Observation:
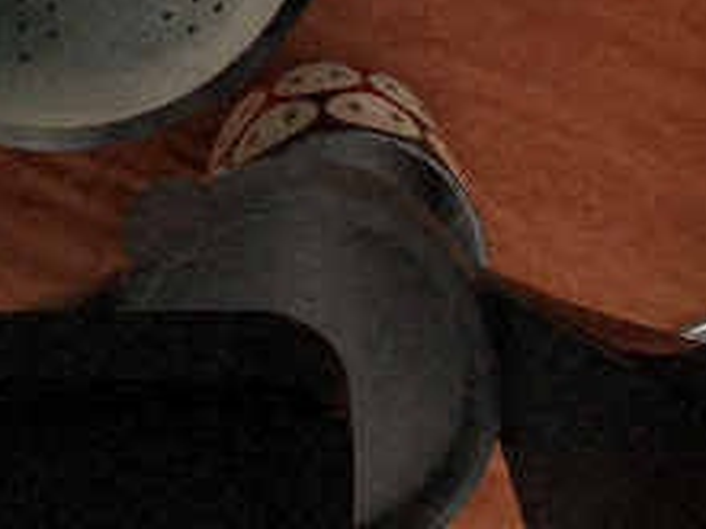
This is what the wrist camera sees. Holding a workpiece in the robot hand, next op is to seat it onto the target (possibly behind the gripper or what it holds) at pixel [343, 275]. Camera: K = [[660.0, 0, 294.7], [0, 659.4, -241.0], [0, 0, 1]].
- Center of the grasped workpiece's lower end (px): (300, 340)
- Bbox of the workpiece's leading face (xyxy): [113, 155, 489, 524]
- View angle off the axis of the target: 39°
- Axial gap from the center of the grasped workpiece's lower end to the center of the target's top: 22 mm
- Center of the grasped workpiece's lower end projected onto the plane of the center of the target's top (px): (293, 247)
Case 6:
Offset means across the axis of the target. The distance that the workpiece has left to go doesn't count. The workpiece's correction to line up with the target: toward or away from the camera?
Away
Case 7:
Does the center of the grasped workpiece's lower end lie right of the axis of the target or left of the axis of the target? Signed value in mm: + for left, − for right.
10
